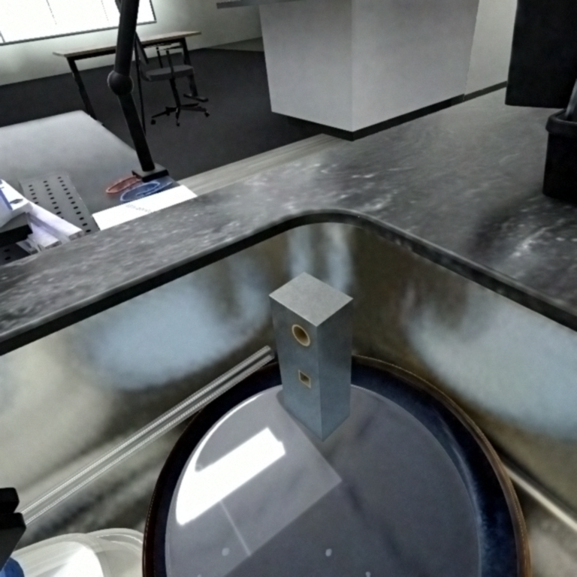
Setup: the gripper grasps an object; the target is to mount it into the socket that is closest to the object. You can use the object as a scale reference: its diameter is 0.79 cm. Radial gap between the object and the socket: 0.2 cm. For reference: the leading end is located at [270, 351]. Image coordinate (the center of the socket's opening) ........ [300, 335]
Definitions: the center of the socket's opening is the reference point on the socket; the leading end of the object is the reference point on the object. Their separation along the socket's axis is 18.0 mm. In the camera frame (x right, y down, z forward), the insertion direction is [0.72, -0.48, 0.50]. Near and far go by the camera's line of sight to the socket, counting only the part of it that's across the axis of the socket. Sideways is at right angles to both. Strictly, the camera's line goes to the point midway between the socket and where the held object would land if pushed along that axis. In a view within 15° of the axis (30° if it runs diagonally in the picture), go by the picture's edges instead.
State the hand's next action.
Tilt the object's tail end 2 degrees down in the image and 3 degrees away from the camera, pivoting on its leading end. Move the object 2.9 mm down in the image and 6.7 mm toward the camera. Then guide it straight in.

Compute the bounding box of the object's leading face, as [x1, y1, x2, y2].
[265, 345, 274, 357]

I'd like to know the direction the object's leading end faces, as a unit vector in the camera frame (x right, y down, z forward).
[0.73, -0.43, 0.53]

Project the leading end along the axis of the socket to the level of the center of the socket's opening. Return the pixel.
[293, 334]
